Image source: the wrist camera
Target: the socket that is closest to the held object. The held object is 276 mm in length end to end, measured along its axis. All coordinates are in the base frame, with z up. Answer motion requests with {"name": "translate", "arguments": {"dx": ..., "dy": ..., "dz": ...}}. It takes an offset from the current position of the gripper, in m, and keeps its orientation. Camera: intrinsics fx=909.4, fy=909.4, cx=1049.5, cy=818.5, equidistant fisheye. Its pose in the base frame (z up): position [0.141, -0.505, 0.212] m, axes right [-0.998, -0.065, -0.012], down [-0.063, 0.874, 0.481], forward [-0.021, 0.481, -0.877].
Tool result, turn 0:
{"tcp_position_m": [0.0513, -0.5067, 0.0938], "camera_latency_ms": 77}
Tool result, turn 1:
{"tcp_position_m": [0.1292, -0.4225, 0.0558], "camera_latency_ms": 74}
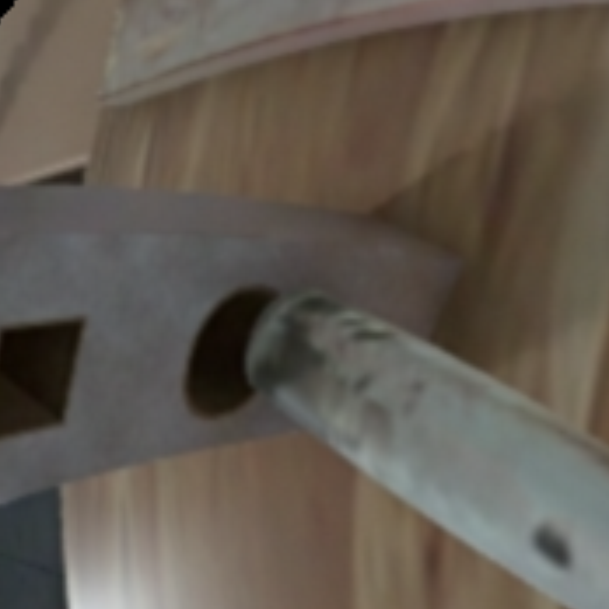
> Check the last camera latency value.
74 ms
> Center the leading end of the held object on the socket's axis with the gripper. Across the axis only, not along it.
{"name": "translate", "arguments": {"dx": 0.0022, "dy": 0.0040, "dz": 0.0081}}
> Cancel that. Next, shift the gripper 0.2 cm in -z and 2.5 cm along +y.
{"name": "translate", "arguments": {"dx": 0.0000, "dy": 0.0250, "dz": -0.0020}}
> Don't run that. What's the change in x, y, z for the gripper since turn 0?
[0.0779, 0.0842, -0.0380]
